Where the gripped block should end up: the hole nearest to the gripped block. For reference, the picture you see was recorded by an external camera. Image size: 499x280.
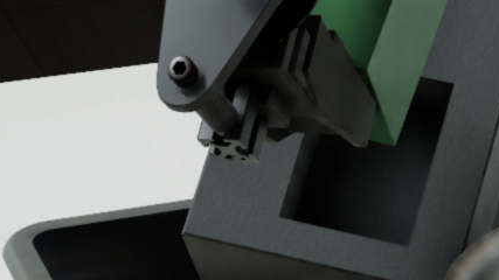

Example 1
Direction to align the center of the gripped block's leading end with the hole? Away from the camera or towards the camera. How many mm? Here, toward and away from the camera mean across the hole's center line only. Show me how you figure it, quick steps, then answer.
Leading end at (366, 60), hole at (367, 149)
Gap along the axis ≈ 25.3 mm
Pushed straight in, it lands at (375, 107)
Its miss has a component of 40.5 px away from the camera
Scale that way ≈ 3.91 px/mm
Offset = 40.5 / 3.91 = 10.4 mm
=> Towards, 10.4 mm
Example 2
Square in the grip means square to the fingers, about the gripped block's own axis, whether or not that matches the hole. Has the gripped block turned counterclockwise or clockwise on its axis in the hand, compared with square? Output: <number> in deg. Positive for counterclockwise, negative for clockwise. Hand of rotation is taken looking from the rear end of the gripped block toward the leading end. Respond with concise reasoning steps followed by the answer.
Across its leading end, its midline runs from (312, 47) to (422, 72)
Square in the fingers, that would run from (310, 53) to (423, 66)
So it's rolled about 7° clockwise
=> -7
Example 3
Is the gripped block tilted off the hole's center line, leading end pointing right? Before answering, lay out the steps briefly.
Leading end at (366, 60)
20 mm back along its center line: (351, 17)
If it were straight, that would be at (359, 19)
The difference has a component of 7.9 px left
At about 4.66 px/mm, that's 7.9 / 4.66 = 1.7 mm
Its rear end leans asin(1.7 / 20) = 5° that way, so its leading end points right
=> Yes
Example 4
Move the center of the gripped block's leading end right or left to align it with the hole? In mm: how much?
Left, 3.7 mm
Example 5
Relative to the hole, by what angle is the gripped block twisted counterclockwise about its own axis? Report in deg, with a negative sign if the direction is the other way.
-3
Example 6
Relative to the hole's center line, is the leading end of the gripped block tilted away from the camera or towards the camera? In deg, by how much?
Towards, 2°
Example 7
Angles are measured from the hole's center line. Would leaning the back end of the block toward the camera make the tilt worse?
No
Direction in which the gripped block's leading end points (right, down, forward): [0.19, 0.39, 0.90]
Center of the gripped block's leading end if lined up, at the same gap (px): (358, 104)
